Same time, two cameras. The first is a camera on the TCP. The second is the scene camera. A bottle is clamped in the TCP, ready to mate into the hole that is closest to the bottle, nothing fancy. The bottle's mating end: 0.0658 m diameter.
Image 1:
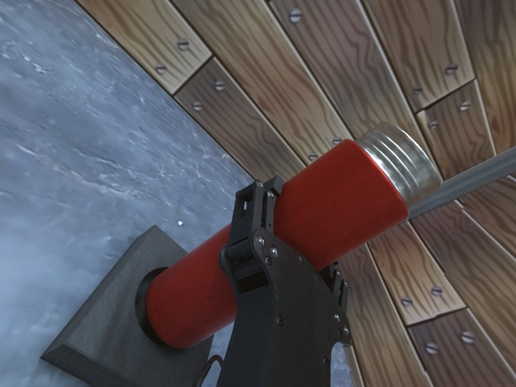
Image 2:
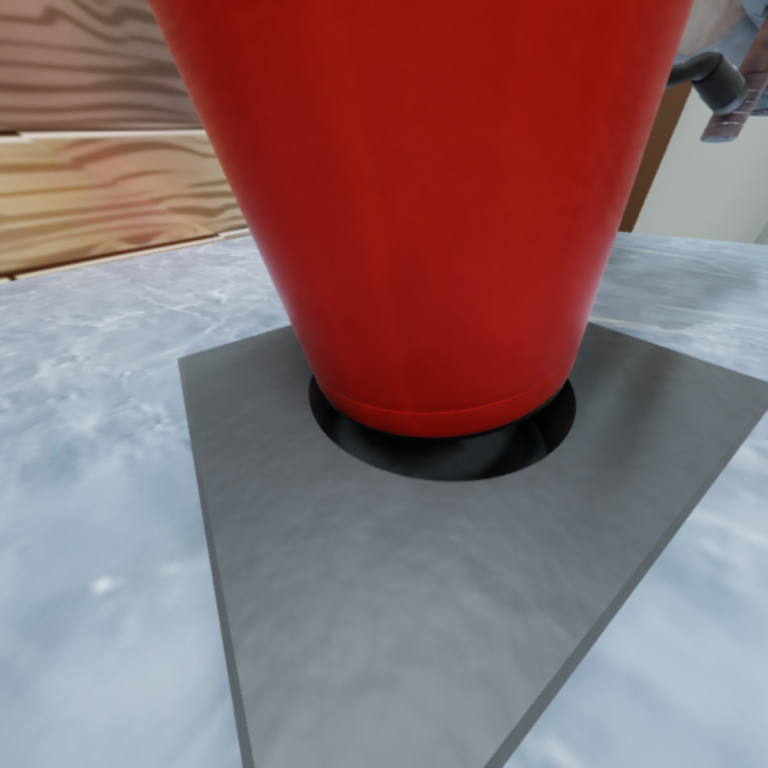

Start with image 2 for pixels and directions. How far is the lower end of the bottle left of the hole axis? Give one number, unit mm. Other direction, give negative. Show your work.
Leading end at (433, 345), hole at (434, 373)
Gap along the axis ≈ 4.9 mm
Pushed straight in, it lands at (433, 360)
Its miss has a component of 1.9 px left
Scale that way ≈ 3.64 px/mm
Offset = 1.9 / 3.64 = 0.5 mm
Final answer: 0.5
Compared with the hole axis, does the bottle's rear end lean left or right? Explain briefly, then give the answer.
Leading end at (433, 345)
50 mm back along its center line: (415, 96)
If it were straight, that would be at (449, 93)
The difference has a component of 33.0 px left
At about 6.06 px/mm, that's 33.0 / 6.06 = 5.4 mm
Its rear end leans asin(5.4 / 50) = 6° that way, so its leading end points right
Final answer: Left
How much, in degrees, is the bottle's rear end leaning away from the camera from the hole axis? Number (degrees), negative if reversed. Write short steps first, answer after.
If it were straight, the bottle would be seen about 60° from end-on
It's seen about 54° from end-on
Its rear end leans 60 - 54 = 6° toward the camera, so its leading end points away from the camera
Final answer: -6
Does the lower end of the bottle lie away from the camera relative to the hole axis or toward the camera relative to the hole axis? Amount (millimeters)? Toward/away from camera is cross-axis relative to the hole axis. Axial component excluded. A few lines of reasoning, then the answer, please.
Image 2: leading end at (433, 345), hole at (434, 373)
Image 1: leading end at (176, 308), hole at (170, 303)
Let g be the gap along the axis, d the offset away from image 2's camera, and s the offset to the right in image 2
s ≈ -0.5 mm
In image 2 it looks 7.5 mm out along the axis: 0.82 g + 0.58 d = 7.5
In image 1 it looks 6.1 mm across the axis (down is positive): 0.99 d - 0.14 s = 6.1
Solving: g = 4.8 mm, d = 6.1 mm
Final answer: Away, 6.1 mm
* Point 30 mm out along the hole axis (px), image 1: (193, 291)
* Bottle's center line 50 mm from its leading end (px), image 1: (219, 280)
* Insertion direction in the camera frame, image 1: [-0.77, 0.51, 0.38]
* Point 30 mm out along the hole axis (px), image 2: (441, 255)
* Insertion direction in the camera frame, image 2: [0.05, 0.79, 0.61]
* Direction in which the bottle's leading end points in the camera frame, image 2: [0.17, 0.73, 0.66]
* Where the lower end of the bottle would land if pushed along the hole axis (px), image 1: (173, 310)
